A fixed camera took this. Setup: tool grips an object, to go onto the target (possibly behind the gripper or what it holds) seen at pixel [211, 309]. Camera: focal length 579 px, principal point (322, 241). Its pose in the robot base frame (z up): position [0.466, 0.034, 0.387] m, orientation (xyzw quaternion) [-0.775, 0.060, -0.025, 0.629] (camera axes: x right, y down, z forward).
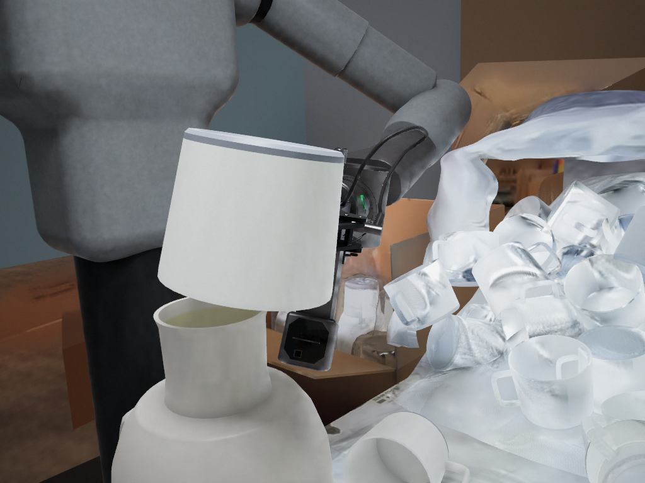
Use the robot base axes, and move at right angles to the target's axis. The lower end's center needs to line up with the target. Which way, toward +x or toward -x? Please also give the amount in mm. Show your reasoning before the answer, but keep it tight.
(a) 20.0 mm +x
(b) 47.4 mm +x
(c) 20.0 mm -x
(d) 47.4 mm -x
Move to the right ≈ -19.4 mm, along [1.00, 0.05, 0.00]
Move further from the camera ≈ 11.5 mm, along [-0.05, 1.00, 0.00]
x: -19.4 × 1.0 + 11.5 × -0.05 = -20.0 mm
So: c

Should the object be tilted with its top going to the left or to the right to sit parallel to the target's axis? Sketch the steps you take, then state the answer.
Lower end at (246, 282)
50 mm back along its center line: (259, 189)
If it were straight, that would be at (240, 188)
The difference has a component of 19.2 px to the right
At about 1.97 px/mm, that's 19.2 / 1.97 = 9.7 mm
Its top leans asin(9.7 / 50) = 11° that way, so its lower end points to the left
So: Left

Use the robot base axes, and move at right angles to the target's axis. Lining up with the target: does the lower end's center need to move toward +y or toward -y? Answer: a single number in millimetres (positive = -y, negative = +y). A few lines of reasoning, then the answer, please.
Move to the right ≈ -19.4 mm, along [1.00, 0.05, 0.00]
Move further from the camera ≈ 11.5 mm, along [-0.05, 1.00, 0.00]
y: -19.4 × 0.05 + 11.5 × 1.0 = 10.5 mm
So: -10.5

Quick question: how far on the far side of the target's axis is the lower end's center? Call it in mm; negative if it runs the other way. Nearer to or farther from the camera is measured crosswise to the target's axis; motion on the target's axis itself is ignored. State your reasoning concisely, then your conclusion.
Lower end at (246, 282), target at (211, 309)
Gap along the axis ≈ 16.8 mm
Pushed straight on, it lands at (248, 312)
Its miss has a component of 6.7 px nearer to the camera
Scale that way ≈ 0.58 px/mm
Offset = 6.7 / 0.58 = 11.6 mm
So: -11.6

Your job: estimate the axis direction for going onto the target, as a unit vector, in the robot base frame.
[0.00, 0.00, -1.00]

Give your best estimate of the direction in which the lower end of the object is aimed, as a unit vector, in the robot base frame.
[-0.20, 0.00, -0.98]
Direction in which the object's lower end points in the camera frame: [-0.16, 0.97, 0.18]
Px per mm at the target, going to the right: 1.9
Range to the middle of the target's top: 32.5 cm
